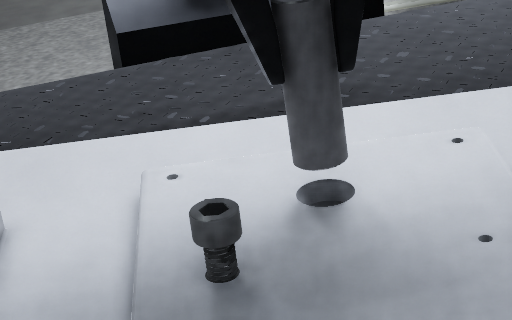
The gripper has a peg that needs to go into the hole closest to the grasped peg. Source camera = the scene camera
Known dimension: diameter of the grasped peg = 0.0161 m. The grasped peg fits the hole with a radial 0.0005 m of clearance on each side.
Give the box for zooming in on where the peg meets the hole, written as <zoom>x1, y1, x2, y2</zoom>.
<zoom>190, 0, 490, 300</zoom>
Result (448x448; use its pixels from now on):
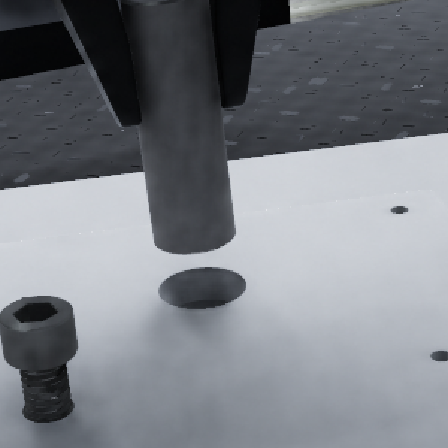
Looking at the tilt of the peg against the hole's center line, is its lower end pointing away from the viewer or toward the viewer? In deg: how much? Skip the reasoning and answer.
4 degrees toward
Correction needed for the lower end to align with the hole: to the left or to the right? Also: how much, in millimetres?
1 mm right
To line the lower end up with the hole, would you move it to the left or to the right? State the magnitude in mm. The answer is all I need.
1 mm right
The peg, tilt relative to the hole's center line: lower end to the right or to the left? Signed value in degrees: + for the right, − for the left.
2
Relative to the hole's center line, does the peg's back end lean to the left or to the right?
Left
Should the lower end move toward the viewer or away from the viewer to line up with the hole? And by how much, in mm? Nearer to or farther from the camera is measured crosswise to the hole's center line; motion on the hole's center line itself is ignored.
0 mm
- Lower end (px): (195, 239)
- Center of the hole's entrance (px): (202, 287)
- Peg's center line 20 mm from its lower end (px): (182, 142)
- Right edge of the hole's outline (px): (246, 283)
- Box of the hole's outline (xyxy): [158, 267, 245, 308]
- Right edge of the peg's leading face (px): (236, 234)
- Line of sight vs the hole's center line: 62 degrees
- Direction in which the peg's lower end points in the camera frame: [0.14, 0.92, 0.36]
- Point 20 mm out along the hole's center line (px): (194, 194)
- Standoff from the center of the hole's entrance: 10 mm
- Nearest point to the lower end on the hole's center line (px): (198, 239)
